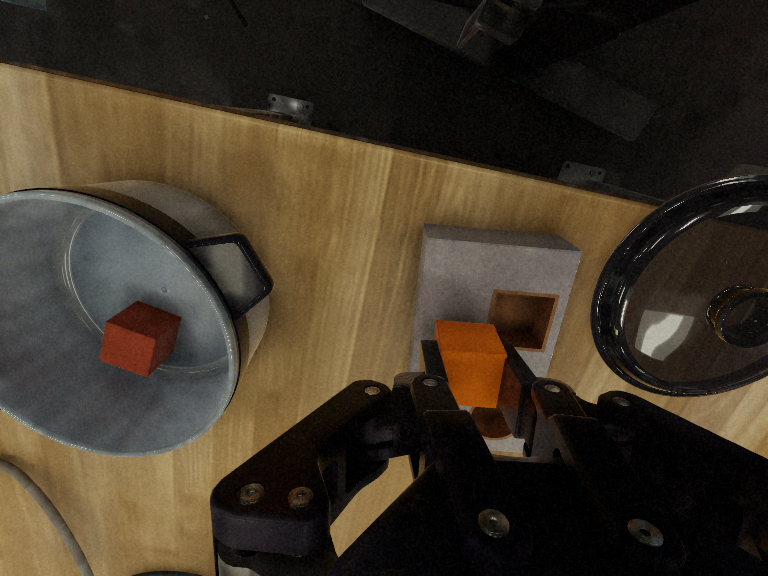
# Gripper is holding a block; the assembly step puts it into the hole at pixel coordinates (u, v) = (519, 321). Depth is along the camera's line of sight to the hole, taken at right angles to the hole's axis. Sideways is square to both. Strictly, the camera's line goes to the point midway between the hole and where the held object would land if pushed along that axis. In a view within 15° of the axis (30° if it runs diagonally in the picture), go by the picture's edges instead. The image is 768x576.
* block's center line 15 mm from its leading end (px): [465, 364]
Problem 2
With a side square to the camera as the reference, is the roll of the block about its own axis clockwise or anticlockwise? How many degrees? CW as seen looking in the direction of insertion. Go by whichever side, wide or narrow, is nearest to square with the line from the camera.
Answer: clockwise, 20 deg
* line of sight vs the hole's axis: 32 deg
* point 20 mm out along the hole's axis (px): [532, 343]
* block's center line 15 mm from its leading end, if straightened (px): [465, 365]
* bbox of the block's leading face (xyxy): [429, 319, 493, 372]
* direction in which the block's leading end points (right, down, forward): [0.05, -0.38, 0.92]
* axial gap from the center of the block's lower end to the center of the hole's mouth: 9.7 mm
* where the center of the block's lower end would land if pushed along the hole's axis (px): [458, 336]
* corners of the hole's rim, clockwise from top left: [496, 292], [555, 298], [541, 349], [485, 344]
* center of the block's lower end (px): [460, 346]
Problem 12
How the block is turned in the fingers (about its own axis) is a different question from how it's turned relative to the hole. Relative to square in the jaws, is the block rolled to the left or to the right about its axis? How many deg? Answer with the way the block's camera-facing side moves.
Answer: right, 2 deg
